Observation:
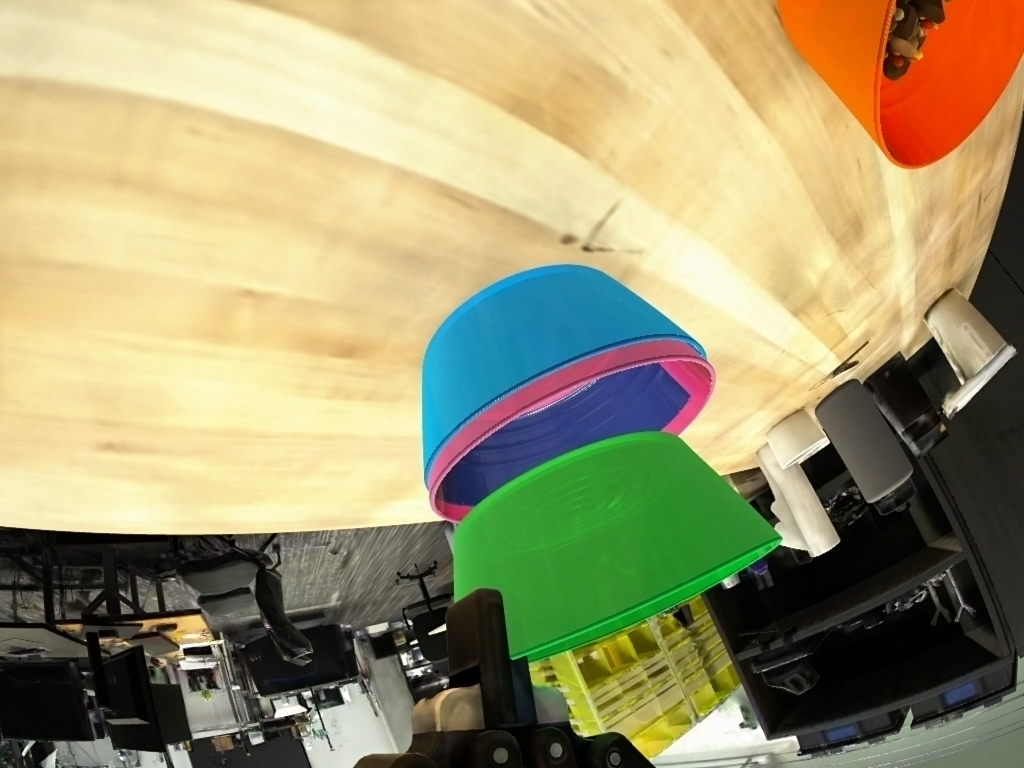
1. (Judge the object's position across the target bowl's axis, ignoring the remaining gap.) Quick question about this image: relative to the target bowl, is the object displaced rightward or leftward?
It's displaced leftward.

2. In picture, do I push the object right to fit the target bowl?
Yes

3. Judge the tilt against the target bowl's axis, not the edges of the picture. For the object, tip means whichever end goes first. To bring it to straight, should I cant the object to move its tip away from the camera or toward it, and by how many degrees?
Tip toward the camera, 5°

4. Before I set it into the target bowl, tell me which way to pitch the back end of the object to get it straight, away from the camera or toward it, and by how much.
Away from the camera by 5°

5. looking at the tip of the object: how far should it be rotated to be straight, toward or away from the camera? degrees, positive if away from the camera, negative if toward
-5°
